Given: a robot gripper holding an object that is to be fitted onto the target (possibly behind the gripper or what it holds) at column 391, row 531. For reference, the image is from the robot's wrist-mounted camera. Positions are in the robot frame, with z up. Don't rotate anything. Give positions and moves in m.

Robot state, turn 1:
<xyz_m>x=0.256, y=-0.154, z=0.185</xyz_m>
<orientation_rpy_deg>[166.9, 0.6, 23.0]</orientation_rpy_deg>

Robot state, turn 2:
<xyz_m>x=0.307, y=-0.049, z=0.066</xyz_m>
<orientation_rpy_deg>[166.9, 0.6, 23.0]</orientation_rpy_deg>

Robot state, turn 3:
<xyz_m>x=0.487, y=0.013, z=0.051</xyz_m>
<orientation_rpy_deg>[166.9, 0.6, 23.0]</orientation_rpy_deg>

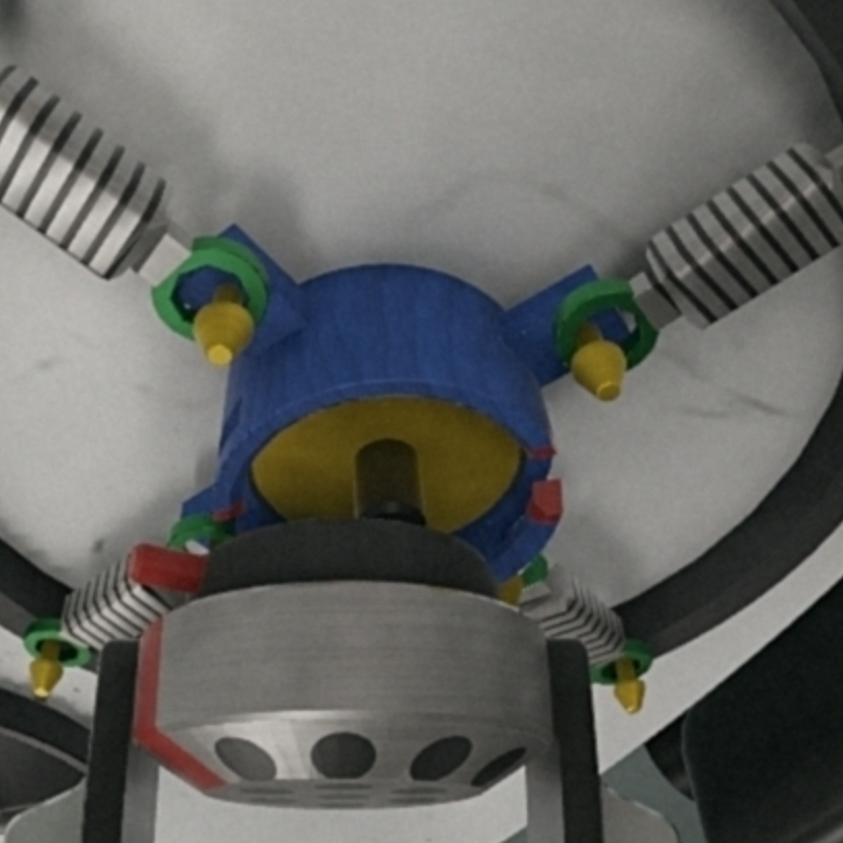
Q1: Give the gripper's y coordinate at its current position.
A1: 0.013
